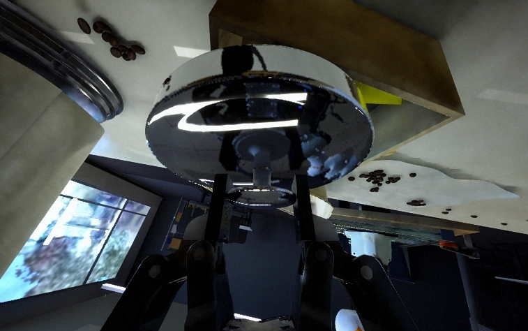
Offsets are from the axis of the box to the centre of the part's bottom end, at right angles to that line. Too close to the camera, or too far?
Too close.
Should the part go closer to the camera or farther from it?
Farther
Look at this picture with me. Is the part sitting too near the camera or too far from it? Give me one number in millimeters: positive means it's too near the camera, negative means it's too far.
+14.1 mm
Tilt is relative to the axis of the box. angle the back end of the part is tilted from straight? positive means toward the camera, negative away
+3°
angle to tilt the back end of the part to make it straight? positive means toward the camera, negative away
-3°
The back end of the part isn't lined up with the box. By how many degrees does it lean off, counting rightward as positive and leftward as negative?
+11°
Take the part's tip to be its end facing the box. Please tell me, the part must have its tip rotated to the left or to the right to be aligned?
To the right.
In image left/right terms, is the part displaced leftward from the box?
Yes
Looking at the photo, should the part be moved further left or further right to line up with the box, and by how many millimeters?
Further right, 24.2 mm
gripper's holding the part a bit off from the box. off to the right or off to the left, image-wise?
to the left
